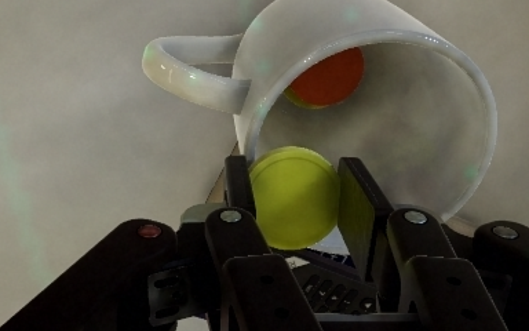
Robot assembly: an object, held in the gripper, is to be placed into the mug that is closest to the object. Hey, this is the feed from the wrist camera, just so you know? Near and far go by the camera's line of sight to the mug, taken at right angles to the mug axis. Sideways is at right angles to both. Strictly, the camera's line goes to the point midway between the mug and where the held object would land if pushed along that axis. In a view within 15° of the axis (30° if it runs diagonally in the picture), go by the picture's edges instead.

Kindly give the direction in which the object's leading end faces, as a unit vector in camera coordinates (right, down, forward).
[-0.04, -0.23, 0.97]

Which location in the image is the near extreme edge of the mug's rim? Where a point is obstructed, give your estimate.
[329, 55]

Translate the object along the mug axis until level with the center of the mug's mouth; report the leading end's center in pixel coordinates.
[286, 186]

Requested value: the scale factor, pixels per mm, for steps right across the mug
3.2

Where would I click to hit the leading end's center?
[289, 195]

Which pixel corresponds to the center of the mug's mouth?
[370, 156]

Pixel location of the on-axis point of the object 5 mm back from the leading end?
[292, 200]

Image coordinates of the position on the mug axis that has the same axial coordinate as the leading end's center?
[376, 164]

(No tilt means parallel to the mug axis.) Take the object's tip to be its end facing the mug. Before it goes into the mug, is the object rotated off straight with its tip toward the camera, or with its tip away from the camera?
It's rotated with its tip away from the camera.

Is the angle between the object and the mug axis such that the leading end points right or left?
Left

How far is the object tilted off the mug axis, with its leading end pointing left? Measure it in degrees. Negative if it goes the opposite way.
5
